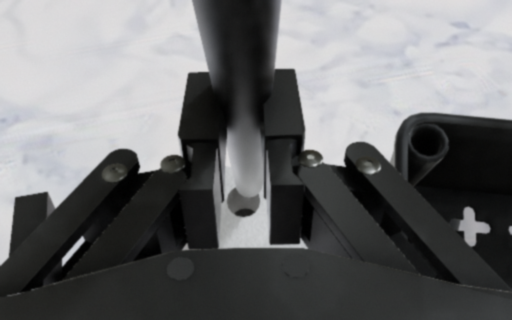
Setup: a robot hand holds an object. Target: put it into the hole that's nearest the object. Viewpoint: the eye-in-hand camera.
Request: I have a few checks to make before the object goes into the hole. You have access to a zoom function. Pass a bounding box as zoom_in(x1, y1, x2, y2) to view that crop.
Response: zoom_in(200, 110, 310, 220)
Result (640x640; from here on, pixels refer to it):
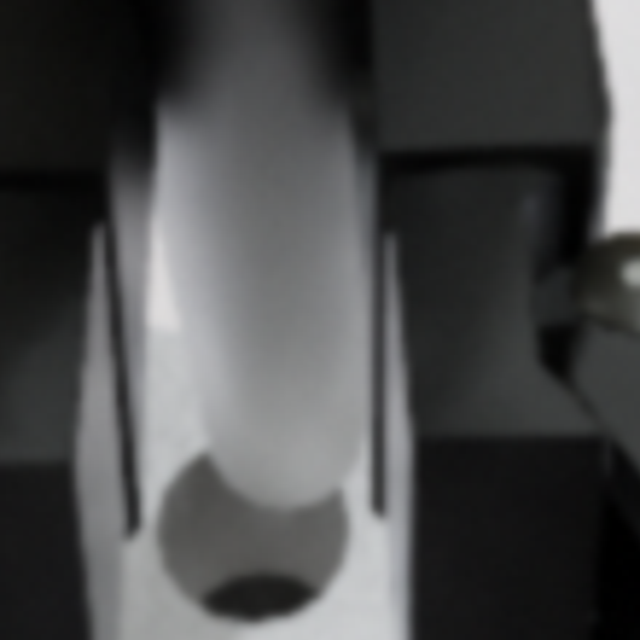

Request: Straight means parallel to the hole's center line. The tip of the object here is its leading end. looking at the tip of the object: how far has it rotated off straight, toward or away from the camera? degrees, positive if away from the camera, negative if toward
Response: +11.6°

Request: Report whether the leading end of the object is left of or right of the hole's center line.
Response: right

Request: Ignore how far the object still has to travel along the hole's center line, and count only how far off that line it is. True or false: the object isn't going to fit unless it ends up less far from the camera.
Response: True

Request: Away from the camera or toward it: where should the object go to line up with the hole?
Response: Toward it

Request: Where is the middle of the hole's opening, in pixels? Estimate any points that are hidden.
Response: (253, 528)

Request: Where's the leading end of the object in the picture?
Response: (285, 431)

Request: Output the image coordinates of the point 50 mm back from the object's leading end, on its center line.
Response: (277, 308)

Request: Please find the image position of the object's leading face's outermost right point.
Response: (365, 426)

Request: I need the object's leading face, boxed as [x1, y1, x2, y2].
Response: [208, 355, 363, 509]

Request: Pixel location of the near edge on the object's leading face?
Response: (291, 511)

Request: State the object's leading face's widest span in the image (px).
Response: 159 px

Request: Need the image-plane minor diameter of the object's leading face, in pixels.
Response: 154 px

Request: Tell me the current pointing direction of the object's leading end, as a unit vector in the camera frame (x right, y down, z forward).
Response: [0.00, 0.20, 0.98]

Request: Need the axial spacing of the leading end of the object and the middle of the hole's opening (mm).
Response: 14.0 mm

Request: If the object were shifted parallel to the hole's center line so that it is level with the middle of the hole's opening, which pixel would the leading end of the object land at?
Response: (288, 492)
